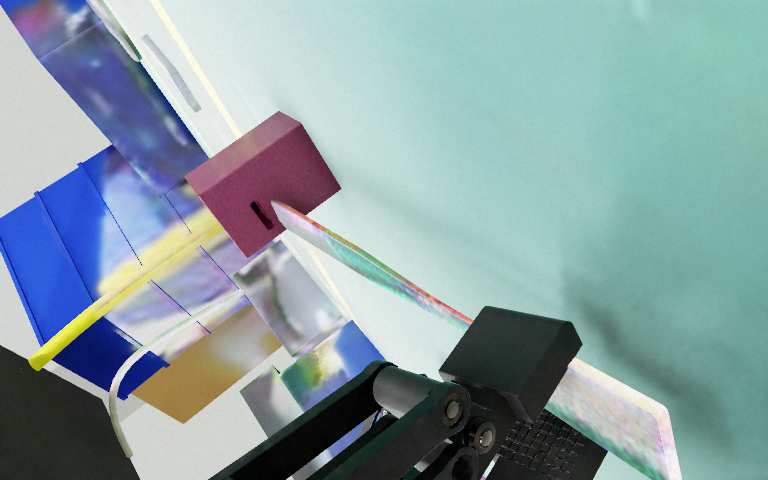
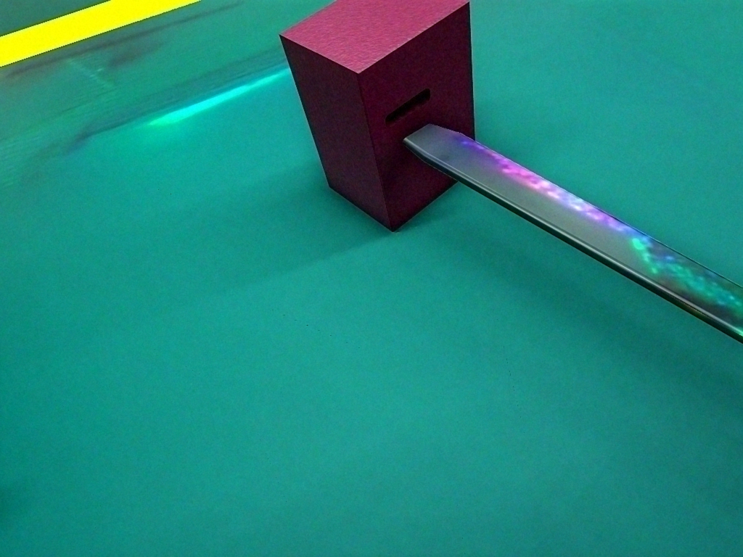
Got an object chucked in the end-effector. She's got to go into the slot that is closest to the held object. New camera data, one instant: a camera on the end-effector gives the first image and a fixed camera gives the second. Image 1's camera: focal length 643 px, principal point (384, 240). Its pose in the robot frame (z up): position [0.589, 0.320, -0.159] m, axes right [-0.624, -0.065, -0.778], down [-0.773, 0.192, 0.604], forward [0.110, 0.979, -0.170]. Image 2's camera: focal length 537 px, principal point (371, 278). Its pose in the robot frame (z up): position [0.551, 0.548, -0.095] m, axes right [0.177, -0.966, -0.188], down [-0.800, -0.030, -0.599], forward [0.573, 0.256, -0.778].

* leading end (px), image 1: (276, 210)
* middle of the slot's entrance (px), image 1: (262, 215)
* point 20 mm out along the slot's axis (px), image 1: (277, 231)
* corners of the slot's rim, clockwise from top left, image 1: (249, 204), (256, 199), (275, 225), (268, 231)
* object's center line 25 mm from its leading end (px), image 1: (300, 224)
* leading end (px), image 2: (417, 133)
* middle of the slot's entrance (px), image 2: (408, 108)
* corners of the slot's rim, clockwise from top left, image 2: (384, 117), (429, 86), (430, 99), (386, 130)
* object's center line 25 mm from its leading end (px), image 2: (502, 181)
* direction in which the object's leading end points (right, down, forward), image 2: [-0.70, -0.54, 0.48]
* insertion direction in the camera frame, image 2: [-0.64, -0.52, 0.56]
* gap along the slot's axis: 2.8 mm
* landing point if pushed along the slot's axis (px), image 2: (409, 129)
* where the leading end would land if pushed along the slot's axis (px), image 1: (274, 208)

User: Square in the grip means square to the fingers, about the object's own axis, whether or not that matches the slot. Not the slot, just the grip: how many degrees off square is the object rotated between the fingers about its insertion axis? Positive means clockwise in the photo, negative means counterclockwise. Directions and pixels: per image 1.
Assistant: 10.6°

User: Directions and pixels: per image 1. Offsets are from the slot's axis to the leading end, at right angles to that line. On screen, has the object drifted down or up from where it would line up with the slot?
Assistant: Up

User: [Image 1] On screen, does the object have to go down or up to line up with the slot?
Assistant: Down

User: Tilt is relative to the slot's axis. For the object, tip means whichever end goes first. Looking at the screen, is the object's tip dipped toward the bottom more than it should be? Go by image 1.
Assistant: Yes

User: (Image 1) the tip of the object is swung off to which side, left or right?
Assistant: left

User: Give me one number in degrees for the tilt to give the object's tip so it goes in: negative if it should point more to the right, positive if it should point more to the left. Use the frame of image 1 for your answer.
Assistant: -2.6°

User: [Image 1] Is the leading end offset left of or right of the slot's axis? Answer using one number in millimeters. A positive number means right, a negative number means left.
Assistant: 5.2

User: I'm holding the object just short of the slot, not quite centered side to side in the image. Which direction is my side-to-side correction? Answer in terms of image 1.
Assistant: Leftward.

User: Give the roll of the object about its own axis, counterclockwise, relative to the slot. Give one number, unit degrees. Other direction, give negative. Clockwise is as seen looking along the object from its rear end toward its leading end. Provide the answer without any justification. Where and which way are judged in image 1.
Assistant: -9.8

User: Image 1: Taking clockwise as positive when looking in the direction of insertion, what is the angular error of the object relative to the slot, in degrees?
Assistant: 9.8°

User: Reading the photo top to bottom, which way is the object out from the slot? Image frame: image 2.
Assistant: Toward the bottom

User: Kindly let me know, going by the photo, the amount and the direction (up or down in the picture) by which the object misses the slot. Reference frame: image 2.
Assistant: Down, 4.2 mm

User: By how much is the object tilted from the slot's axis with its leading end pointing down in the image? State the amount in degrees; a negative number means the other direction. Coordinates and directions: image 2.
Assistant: -0.7
